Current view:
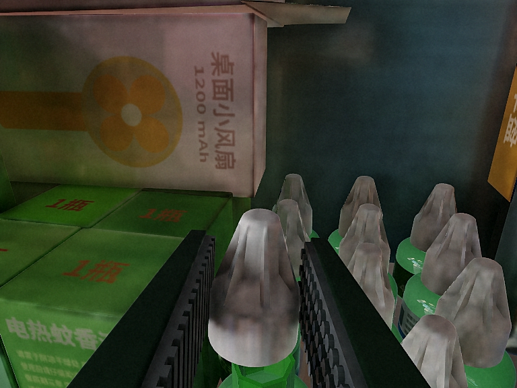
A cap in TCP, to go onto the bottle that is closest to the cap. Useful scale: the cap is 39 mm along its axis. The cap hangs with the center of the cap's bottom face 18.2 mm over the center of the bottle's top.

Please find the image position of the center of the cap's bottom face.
(252, 331)
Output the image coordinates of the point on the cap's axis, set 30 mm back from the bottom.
(259, 245)
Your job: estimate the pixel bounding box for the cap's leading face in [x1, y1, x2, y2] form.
[208, 302, 297, 367]
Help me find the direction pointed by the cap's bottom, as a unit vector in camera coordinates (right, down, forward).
[-0.06, 0.93, 0.37]
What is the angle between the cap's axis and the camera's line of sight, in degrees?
47 degrees
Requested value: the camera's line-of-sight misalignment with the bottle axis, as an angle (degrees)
43 degrees
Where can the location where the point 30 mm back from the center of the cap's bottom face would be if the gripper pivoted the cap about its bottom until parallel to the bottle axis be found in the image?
(251, 245)
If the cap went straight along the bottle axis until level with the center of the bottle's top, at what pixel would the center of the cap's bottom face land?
(253, 375)
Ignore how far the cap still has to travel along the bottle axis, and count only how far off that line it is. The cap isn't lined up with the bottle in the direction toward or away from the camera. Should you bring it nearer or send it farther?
Farther
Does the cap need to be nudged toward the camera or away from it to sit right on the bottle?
Away from it
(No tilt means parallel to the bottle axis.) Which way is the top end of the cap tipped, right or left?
It's tipped right.
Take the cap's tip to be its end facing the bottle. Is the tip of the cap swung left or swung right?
It's swung left.
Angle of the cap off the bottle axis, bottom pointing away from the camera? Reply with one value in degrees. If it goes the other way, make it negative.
-1
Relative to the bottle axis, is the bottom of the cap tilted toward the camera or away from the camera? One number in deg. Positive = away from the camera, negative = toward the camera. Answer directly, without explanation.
-1
